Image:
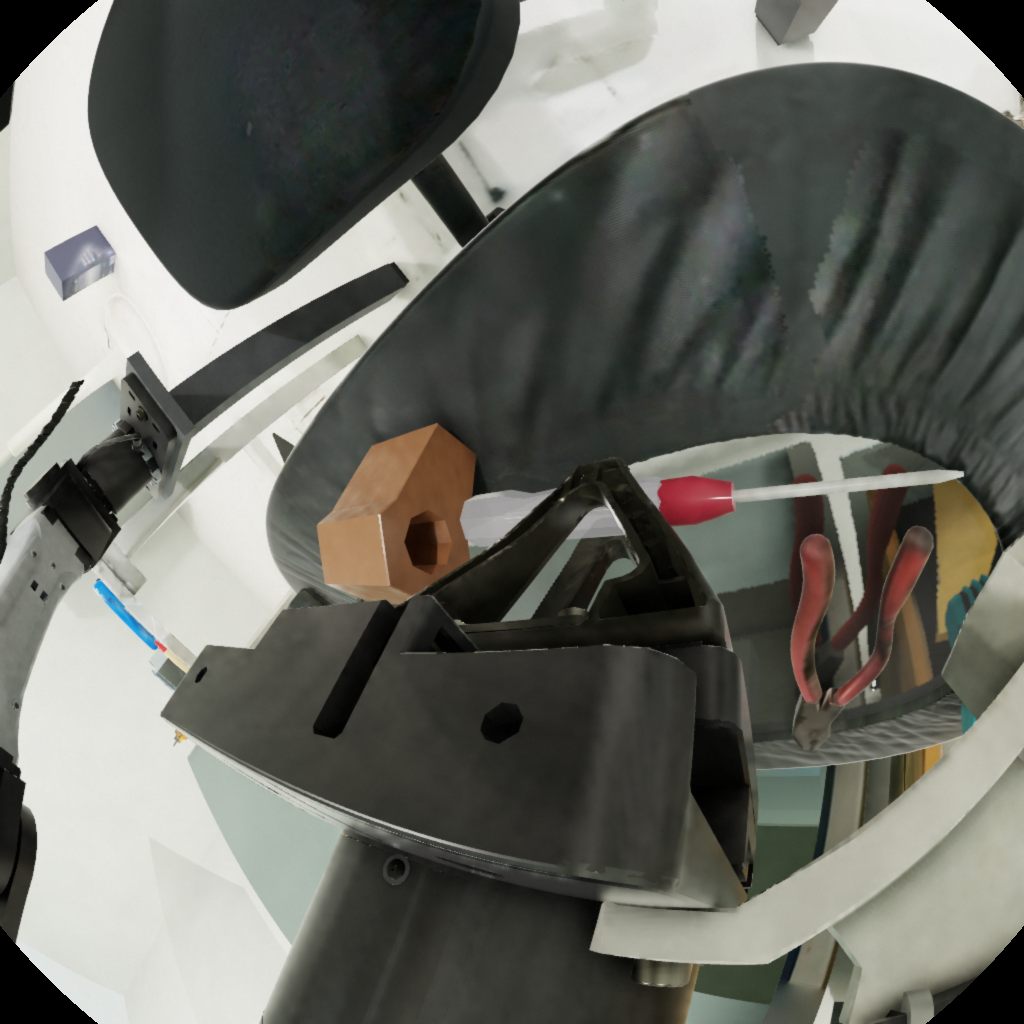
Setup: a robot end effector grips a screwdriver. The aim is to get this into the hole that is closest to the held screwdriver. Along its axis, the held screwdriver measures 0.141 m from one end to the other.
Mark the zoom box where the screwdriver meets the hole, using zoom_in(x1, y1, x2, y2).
zoom_in(350, 330, 670, 650)
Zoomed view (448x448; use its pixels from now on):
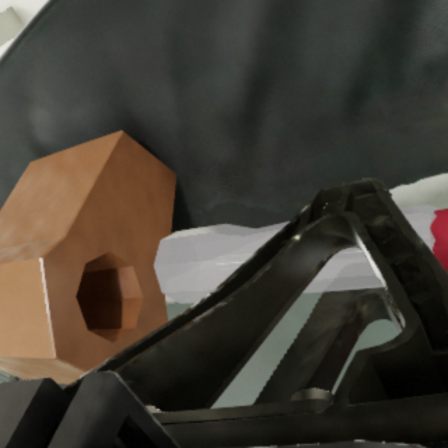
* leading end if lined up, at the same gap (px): [176, 291]
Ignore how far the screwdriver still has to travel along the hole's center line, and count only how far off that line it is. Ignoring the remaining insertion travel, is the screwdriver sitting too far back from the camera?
No.
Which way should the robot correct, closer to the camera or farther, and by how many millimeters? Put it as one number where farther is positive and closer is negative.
+0.8 mm
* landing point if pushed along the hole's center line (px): [106, 275]
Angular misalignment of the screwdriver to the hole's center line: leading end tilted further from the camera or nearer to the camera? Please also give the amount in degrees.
1 deg nearer
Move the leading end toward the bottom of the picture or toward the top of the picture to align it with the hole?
down
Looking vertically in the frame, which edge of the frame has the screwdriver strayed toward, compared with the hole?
The top edge
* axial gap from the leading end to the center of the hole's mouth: 22.7 mm
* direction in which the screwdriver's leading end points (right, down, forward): [-0.80, 0.08, 0.59]
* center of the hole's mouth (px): [111, 297]
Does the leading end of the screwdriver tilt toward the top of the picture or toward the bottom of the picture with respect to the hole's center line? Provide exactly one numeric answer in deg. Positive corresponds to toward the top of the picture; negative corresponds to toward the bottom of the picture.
1
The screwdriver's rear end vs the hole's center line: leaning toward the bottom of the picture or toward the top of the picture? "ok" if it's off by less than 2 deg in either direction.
ok
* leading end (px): [171, 267]
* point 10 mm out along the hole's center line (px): [138, 294]
